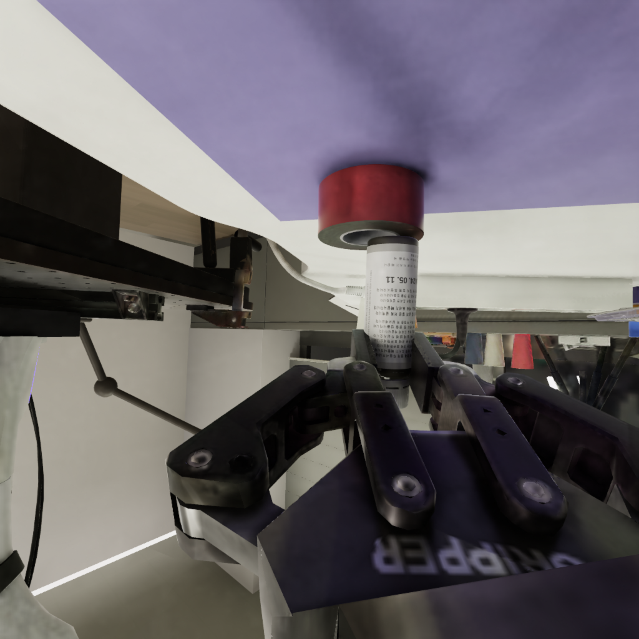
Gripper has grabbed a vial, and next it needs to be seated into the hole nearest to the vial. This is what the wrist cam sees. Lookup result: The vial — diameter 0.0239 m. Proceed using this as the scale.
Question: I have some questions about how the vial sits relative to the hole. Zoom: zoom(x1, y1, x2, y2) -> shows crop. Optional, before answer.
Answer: zoom(310, 170, 580, 440)
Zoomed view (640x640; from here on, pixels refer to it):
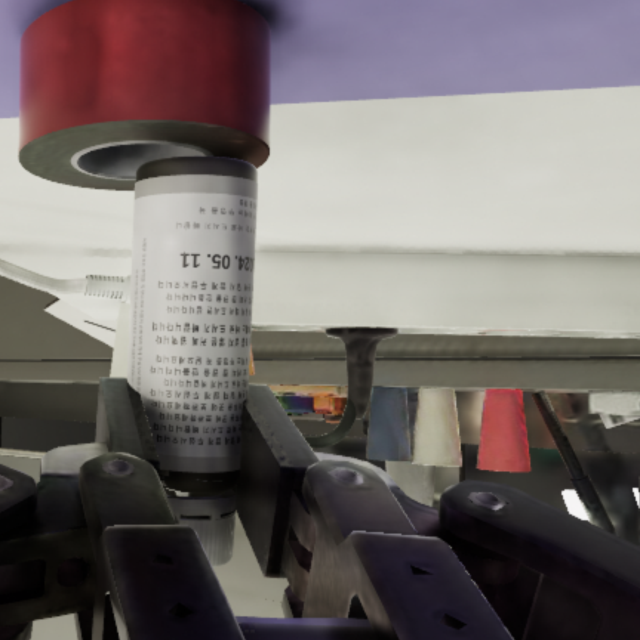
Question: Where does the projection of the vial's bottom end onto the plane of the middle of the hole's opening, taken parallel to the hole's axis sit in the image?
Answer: (196, 150)
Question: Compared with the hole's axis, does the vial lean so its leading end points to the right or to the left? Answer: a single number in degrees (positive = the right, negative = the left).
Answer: 1
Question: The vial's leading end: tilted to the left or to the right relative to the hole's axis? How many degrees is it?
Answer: 1° right
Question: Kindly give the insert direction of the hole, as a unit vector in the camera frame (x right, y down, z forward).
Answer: [0.03, -1.00, 0.04]
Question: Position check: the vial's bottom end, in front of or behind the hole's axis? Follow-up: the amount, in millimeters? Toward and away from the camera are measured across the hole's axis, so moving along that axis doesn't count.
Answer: 7.7 mm in front
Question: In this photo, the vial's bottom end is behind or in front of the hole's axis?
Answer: in front
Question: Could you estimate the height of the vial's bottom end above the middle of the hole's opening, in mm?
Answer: 3.1
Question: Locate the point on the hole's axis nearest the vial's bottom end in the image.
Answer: (141, 176)
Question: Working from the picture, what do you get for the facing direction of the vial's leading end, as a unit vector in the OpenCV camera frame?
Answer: [0.03, -1.00, -0.05]
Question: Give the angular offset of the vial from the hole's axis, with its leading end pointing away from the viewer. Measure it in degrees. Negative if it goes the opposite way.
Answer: -5
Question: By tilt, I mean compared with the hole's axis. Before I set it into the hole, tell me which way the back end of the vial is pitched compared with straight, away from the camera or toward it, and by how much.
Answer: Away from the camera by 5°
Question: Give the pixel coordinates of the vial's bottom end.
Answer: (196, 165)
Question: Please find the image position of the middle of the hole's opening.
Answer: (141, 162)
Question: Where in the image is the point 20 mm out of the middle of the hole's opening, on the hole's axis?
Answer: (139, 257)
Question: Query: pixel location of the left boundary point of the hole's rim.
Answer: (77, 163)
